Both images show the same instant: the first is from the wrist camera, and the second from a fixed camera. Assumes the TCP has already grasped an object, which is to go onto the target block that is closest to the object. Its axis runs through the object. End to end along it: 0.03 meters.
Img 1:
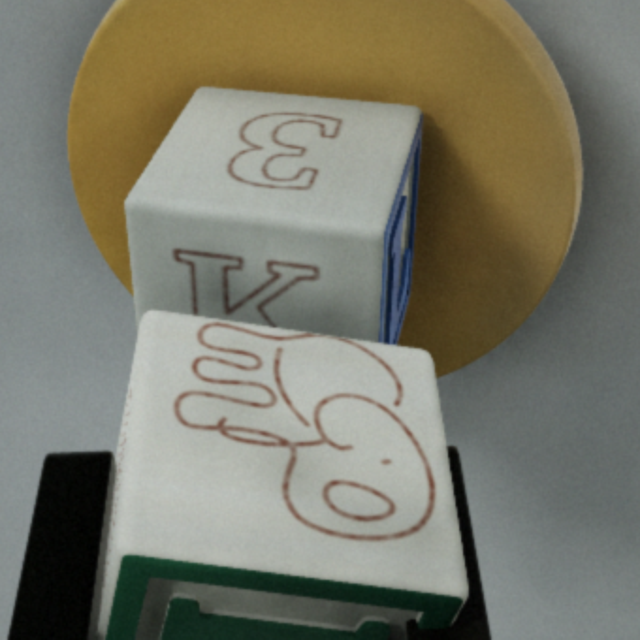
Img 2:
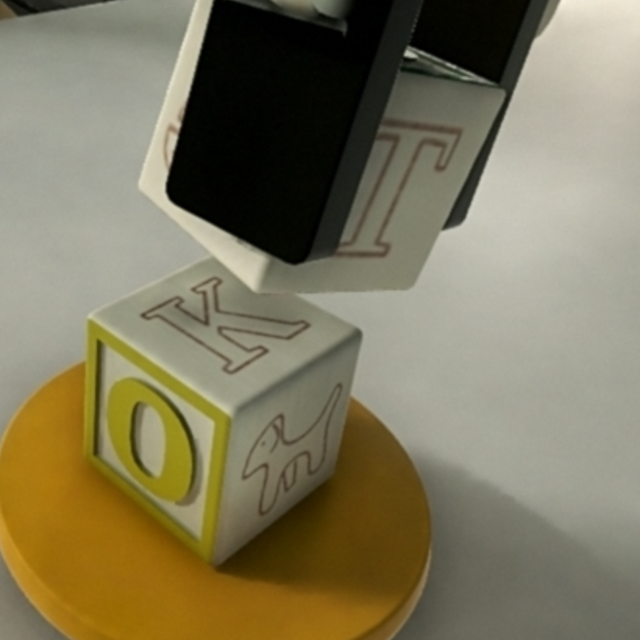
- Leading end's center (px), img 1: (261, 423)
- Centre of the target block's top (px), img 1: (251, 322)
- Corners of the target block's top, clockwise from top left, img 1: (119, 198), (386, 229), (375, 437), (140, 399)
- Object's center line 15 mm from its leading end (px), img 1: (261, 533)
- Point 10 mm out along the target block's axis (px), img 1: (229, 375)
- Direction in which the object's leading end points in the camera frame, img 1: [0.03, -0.66, 0.75]
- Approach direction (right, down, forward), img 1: [0.28, -0.58, 0.77]
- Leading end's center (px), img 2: (270, 240)
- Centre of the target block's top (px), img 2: (225, 320)
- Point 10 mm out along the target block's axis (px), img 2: (231, 264)
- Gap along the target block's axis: 13.7 mm
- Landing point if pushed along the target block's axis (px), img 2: (259, 317)
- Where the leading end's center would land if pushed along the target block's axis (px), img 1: (289, 347)
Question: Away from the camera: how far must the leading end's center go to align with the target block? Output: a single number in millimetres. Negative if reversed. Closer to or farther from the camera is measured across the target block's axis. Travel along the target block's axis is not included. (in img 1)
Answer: -1.4
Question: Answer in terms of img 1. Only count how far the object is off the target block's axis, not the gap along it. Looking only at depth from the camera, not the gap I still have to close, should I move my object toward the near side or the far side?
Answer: Toward the near side.
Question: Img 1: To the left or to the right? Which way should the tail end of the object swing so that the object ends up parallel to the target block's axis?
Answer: Left
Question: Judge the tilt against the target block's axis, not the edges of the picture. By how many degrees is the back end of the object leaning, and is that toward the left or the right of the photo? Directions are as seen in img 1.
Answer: 15.1°, toward the right.
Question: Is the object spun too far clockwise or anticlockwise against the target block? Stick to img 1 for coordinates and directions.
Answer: clockwise
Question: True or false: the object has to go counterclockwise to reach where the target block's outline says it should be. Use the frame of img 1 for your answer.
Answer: True.
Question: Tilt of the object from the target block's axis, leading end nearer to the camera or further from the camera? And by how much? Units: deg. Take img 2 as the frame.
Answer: 8.5° nearer
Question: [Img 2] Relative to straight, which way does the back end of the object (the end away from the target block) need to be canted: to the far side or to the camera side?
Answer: Camera side
